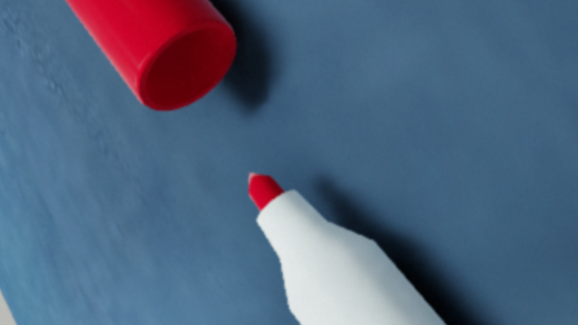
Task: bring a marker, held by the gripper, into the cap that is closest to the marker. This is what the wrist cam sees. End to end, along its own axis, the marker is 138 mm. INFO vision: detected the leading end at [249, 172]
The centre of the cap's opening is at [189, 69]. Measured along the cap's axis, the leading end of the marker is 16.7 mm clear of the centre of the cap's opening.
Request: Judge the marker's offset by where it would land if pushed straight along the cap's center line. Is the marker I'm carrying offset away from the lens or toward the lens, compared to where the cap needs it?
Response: It's offset away from the lens.
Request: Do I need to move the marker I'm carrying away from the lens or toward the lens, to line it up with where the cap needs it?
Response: I need to move it toward the lens.
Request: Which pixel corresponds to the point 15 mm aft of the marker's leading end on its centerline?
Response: [315, 254]
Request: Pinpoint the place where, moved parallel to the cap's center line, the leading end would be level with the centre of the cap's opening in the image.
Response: [186, 92]
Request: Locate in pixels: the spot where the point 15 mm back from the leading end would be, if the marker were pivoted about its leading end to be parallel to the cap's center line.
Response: [314, 255]
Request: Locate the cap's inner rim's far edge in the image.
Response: [205, 90]
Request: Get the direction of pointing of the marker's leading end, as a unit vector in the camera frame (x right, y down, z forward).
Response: [-0.59, -0.73, 0.35]
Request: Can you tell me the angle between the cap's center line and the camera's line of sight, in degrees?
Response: 56
